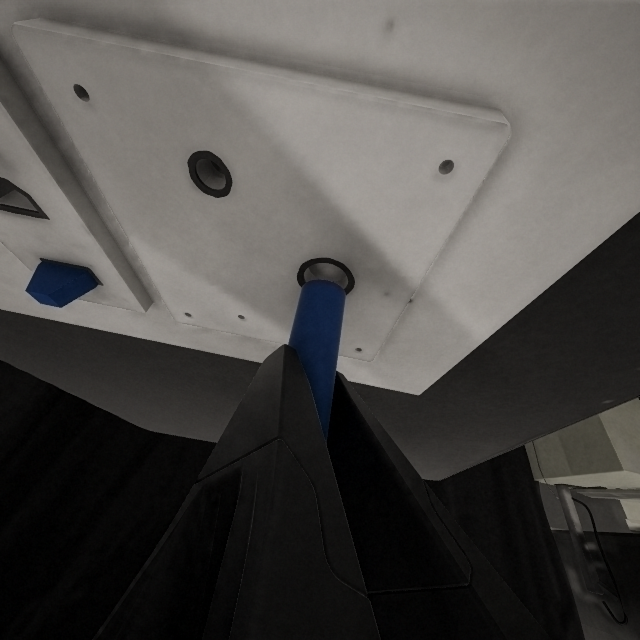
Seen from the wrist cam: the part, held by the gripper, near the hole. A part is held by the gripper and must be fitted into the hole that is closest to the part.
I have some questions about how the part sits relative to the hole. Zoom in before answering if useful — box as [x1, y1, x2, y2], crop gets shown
[230, 220, 430, 420]
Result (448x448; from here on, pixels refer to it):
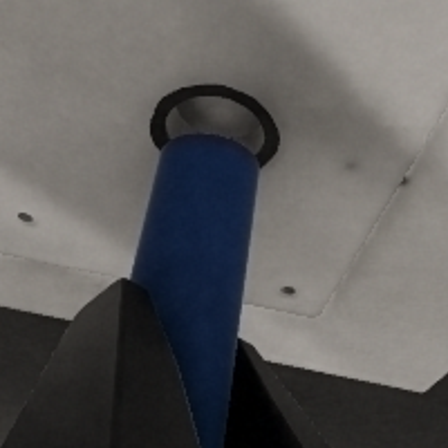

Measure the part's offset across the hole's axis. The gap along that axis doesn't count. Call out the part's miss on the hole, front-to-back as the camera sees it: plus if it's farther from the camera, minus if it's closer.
-2.3 mm

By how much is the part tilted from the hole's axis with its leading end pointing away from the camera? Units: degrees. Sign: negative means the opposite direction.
-6

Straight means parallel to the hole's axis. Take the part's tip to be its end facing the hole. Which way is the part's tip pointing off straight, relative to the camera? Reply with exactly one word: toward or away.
toward
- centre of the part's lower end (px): (209, 163)
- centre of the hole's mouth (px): (214, 135)
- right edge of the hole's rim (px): (263, 146)
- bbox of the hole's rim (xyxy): [165, 95, 264, 169]
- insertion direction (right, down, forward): [0.17, -0.79, 0.59]
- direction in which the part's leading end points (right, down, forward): [0.16, -0.85, 0.50]

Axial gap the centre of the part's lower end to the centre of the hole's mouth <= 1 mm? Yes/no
no
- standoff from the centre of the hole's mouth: 8.6 mm
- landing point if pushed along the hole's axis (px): (217, 125)
